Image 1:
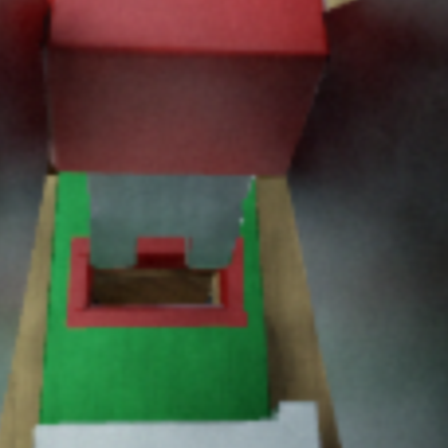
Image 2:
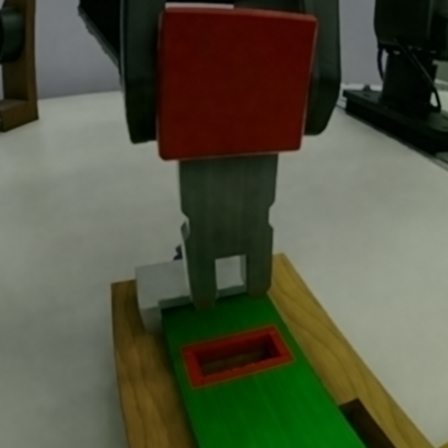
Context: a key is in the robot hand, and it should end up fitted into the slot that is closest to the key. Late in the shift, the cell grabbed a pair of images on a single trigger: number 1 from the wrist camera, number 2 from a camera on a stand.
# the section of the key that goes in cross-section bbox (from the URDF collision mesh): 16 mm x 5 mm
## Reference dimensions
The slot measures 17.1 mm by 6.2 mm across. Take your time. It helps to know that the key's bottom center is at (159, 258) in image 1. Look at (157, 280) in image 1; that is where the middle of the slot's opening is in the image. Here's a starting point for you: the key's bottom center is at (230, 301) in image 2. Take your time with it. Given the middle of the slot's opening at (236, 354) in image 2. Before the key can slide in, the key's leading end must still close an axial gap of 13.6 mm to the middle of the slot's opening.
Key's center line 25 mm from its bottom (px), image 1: (170, 161)
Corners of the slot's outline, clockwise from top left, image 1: (91, 256), (222, 256), (224, 305), (88, 306)
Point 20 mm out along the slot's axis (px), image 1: (166, 218)
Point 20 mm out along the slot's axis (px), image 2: (229, 283)
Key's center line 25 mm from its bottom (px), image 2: (226, 184)
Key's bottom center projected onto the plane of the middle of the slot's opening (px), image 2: (234, 346)
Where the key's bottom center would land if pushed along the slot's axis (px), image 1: (153, 298)
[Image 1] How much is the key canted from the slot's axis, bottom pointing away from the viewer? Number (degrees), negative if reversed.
0
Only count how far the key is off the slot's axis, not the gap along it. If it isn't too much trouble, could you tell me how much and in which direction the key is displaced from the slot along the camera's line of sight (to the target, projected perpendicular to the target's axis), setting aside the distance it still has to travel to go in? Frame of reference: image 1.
2 mm toward the camera
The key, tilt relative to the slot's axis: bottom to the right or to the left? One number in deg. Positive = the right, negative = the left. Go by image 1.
1
